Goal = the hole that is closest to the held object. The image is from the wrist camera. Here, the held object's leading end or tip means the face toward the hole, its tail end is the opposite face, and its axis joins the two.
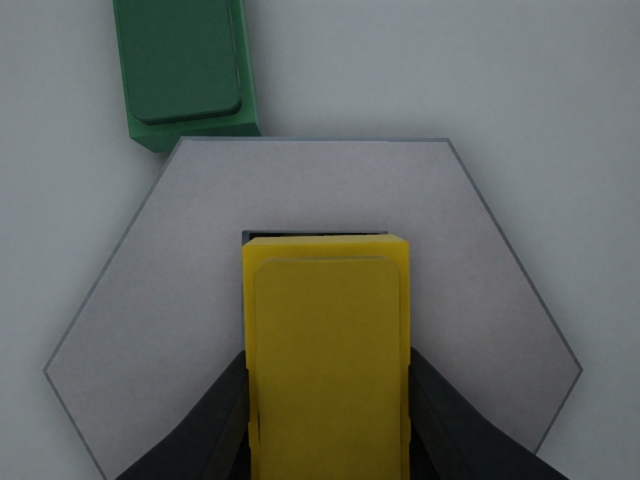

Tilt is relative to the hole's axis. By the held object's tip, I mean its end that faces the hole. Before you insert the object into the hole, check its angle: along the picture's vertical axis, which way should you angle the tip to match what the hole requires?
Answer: Down
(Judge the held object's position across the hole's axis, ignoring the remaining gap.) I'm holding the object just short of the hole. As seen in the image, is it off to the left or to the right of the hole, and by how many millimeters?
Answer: To the right, 2.8 mm
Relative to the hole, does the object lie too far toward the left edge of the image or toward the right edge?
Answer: It lies too far toward the right edge.
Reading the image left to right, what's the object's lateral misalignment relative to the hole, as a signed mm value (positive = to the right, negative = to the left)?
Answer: +2.8 mm
